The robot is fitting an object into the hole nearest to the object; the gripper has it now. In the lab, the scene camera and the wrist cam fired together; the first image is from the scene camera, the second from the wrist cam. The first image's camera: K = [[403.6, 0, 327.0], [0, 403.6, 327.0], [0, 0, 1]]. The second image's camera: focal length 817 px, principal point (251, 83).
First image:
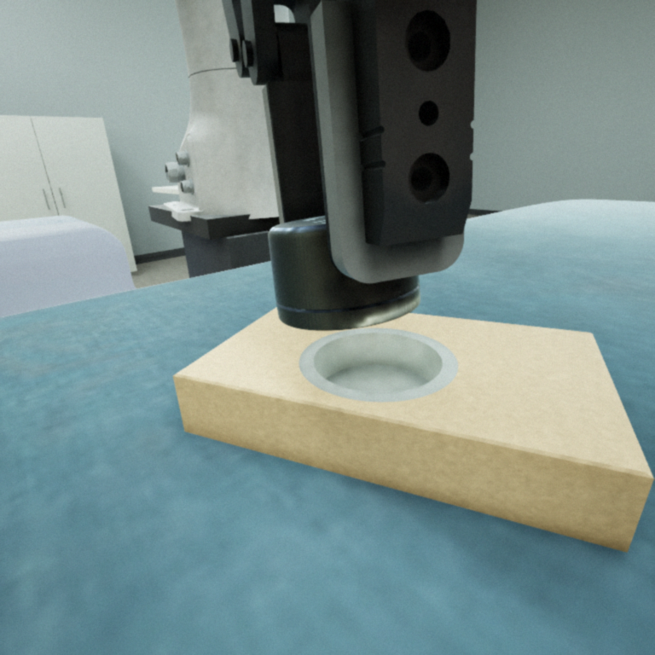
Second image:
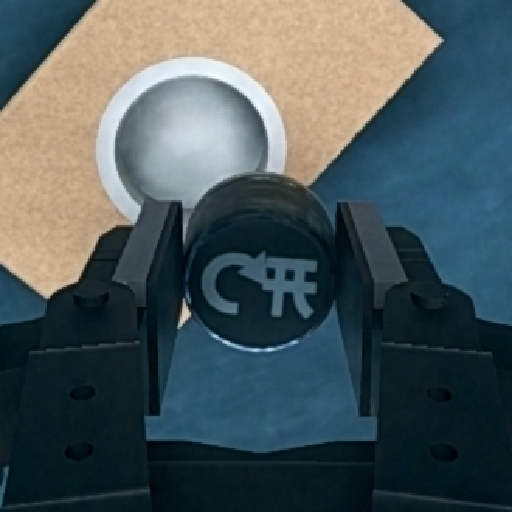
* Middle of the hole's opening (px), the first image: (376, 358)
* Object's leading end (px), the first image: (348, 307)
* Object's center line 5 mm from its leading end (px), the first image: (346, 284)
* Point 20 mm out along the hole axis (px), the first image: (377, 289)
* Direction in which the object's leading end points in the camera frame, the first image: [0.13, 0.94, 0.32]
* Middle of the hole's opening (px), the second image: (192, 151)
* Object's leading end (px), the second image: (259, 240)
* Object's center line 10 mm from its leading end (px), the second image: (259, 262)
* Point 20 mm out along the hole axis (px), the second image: (193, 177)
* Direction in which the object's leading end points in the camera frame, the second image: [0.02, -0.25, 0.97]
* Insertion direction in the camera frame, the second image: [-0.08, -0.18, 0.98]
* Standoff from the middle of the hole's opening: 21.7 mm
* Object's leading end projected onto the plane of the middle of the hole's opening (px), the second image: (251, 205)
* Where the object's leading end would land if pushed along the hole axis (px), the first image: (350, 392)
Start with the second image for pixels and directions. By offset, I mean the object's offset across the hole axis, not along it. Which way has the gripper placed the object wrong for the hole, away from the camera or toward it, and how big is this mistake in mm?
Away from the camera, 15.2 mm.
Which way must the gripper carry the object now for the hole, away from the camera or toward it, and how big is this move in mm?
Toward the camera, 15.2 mm.
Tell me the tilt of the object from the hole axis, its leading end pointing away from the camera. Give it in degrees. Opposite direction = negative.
-3
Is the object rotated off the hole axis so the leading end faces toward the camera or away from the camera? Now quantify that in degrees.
Toward, 3°
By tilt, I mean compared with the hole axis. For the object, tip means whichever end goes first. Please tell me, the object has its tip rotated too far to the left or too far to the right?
Too far to the right.
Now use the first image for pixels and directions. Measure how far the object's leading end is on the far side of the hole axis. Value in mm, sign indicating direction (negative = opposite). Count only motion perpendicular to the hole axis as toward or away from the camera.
-17.7
